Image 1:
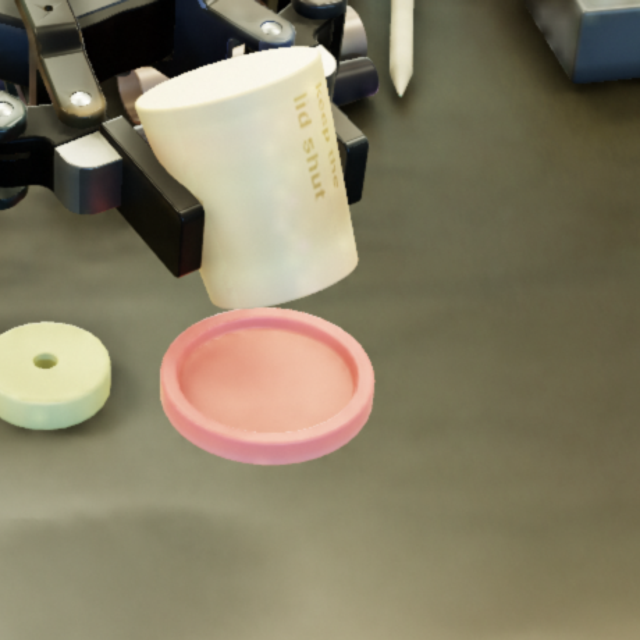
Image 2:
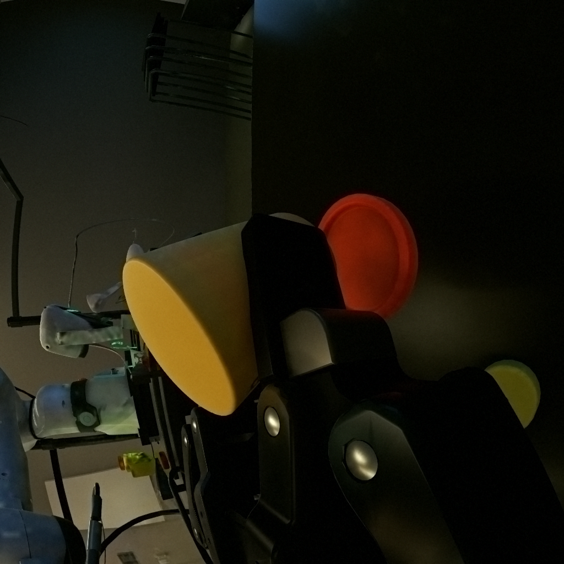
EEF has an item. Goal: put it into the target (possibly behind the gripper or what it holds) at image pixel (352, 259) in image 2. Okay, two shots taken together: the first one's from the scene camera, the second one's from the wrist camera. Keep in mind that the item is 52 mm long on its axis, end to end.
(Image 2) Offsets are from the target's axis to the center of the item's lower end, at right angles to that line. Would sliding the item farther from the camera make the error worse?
Yes
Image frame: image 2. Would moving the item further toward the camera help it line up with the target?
Yes
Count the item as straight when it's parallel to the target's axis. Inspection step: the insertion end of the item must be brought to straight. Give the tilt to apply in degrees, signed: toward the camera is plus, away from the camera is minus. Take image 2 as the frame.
17°
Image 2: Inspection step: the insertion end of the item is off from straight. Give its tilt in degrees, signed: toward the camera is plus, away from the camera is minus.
-17°
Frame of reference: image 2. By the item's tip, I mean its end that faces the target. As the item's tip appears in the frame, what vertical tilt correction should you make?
Tip tilted down
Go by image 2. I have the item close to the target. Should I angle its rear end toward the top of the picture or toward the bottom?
Top
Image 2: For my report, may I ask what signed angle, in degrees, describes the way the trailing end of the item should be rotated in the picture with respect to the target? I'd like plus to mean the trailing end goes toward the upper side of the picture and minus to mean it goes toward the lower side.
+21°
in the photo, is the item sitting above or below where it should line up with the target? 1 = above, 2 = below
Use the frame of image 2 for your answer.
2
